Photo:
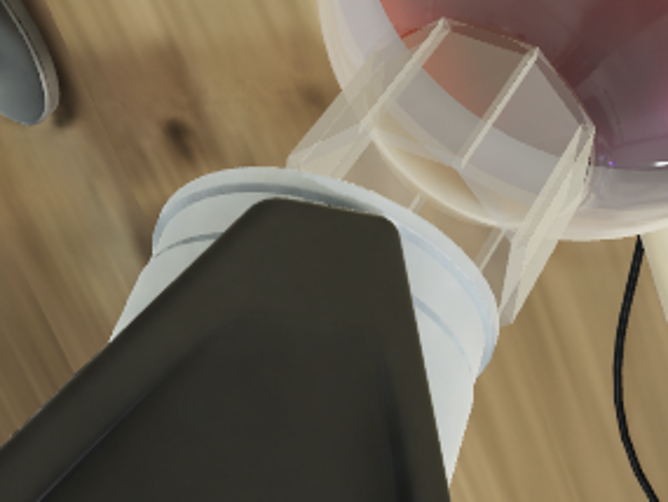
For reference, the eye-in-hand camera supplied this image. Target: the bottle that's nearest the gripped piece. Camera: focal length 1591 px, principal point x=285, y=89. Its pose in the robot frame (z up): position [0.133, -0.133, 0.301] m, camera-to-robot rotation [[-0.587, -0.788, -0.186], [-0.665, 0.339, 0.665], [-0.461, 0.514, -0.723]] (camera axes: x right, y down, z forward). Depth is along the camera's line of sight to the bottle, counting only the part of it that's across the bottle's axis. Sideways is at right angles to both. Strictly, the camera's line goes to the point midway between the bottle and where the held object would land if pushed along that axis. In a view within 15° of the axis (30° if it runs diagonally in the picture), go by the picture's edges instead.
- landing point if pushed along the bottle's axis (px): x=374, y=215
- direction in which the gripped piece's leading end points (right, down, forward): [0.32, -0.73, 0.61]
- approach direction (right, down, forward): [0.46, -0.51, 0.72]
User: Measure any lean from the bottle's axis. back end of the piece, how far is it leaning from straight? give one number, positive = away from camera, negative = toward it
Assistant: +9°
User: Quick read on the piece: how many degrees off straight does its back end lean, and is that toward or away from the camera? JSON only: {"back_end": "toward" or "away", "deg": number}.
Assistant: {"back_end": "away", "deg": 9}
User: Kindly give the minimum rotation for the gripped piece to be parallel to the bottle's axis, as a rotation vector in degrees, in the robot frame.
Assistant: [3, 16, 0]
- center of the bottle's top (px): x=396, y=239
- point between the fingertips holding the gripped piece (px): x=229, y=292
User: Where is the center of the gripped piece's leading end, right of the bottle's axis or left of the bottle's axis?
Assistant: left
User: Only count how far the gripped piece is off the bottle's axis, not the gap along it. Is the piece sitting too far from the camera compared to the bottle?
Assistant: No
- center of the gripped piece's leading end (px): x=325, y=281
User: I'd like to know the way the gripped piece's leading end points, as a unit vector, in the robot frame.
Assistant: [0.27, -0.05, -0.96]
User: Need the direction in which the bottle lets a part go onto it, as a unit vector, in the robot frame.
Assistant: [0.00, 0.00, -1.00]
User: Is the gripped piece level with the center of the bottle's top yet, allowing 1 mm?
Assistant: no
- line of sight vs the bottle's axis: 45°
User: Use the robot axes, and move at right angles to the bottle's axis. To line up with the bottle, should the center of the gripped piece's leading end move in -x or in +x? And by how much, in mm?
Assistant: -x, 3.1 mm
